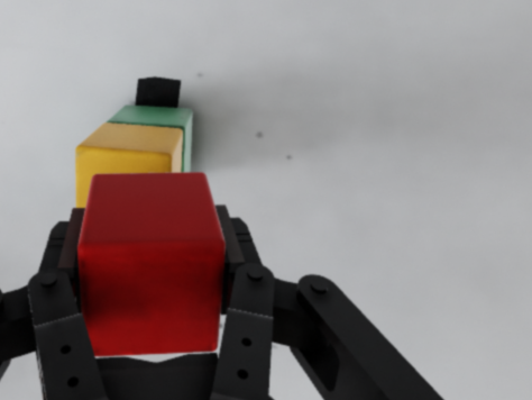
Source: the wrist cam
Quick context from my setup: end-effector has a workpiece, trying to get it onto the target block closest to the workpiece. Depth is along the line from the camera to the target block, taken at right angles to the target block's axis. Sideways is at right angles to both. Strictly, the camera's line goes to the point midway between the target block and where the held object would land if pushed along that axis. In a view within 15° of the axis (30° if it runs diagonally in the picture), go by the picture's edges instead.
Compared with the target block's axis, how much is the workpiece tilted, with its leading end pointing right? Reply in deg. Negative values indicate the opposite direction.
-14.1
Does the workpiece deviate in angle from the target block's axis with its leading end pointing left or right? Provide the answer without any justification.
left
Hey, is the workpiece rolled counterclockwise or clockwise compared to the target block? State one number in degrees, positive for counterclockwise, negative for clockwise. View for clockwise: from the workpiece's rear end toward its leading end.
+1.1
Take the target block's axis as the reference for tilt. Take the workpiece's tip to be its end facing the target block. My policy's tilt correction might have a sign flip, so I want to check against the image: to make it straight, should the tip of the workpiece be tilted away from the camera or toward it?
The tip should be tilted away from the camera.
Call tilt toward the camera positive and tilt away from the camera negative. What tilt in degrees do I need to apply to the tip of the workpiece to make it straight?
-2.3°
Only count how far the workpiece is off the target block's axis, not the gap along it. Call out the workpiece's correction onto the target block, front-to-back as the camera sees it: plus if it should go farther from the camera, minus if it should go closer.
+8.5 mm
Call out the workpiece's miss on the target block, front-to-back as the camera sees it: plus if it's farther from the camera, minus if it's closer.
-8.5 mm
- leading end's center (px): (149,219)
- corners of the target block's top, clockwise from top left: (74,146), (171,155), (167,246), (75,235)
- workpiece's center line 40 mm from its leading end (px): (151,288)
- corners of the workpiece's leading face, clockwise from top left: (92,172), (205,170), (201,263), (97,266)
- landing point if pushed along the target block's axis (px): (158,197)
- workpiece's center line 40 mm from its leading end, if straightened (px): (127,274)
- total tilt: 14.3 degrees
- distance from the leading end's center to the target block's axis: 18.1 mm
